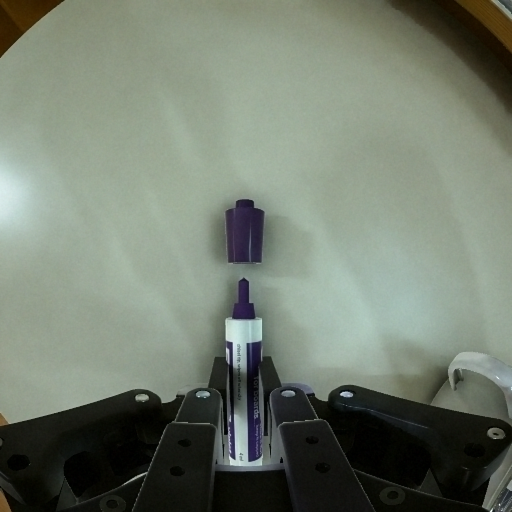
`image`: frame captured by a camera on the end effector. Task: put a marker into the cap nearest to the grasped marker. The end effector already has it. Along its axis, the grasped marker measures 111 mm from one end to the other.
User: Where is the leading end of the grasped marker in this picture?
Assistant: (243, 277)
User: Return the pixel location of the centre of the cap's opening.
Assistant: (244, 263)
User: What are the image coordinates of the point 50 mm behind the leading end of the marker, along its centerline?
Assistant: (244, 381)
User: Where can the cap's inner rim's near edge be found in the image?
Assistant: (244, 262)
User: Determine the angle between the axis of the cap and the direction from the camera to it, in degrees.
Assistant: 87.5°
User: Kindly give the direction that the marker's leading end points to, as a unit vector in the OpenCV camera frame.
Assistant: [0.00, -0.99, 0.15]
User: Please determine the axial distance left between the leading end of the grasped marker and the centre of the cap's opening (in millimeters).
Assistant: 6.4 mm
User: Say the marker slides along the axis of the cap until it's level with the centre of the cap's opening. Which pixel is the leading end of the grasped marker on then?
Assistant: (243, 263)
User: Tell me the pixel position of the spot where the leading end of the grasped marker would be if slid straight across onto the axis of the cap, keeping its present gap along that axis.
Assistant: (244, 277)
